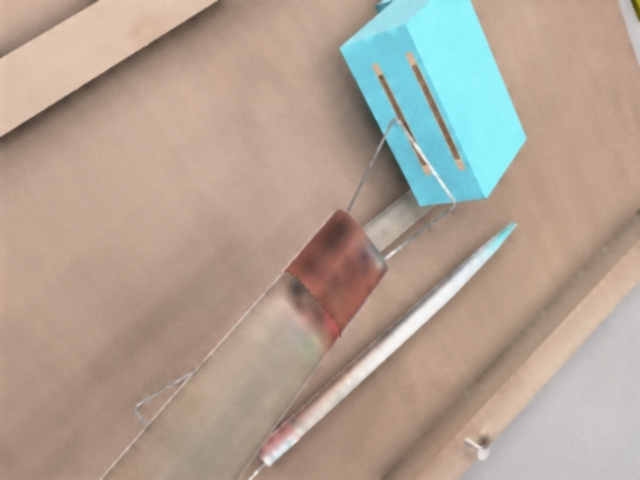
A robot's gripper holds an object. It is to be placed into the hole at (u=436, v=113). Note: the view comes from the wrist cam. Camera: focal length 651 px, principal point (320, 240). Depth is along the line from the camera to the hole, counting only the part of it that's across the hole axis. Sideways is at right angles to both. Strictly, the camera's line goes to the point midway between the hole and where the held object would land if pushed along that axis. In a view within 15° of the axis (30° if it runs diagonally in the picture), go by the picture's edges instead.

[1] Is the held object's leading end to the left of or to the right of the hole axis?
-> right
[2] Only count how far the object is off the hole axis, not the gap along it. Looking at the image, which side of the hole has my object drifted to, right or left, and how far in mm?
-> Right, 8.5 mm
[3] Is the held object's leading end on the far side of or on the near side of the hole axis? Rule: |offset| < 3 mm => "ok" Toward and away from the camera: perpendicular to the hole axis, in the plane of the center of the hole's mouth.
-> ok
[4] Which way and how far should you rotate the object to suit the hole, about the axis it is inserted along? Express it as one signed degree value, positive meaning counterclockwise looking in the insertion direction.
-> -10.1°
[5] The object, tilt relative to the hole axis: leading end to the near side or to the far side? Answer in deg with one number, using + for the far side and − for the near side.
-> -0.2
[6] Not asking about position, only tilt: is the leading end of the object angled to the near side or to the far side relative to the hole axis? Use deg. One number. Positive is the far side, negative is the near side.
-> -0.2
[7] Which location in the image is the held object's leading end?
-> (427, 160)
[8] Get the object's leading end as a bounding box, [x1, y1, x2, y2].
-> [395, 115, 457, 202]
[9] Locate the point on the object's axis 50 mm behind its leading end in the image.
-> (359, 244)
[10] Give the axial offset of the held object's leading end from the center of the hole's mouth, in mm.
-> 23.0 mm
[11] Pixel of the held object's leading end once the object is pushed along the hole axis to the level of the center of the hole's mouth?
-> (453, 127)
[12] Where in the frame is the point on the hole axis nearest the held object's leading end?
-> (409, 145)
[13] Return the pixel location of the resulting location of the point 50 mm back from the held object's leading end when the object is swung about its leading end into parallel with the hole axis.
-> (359, 244)
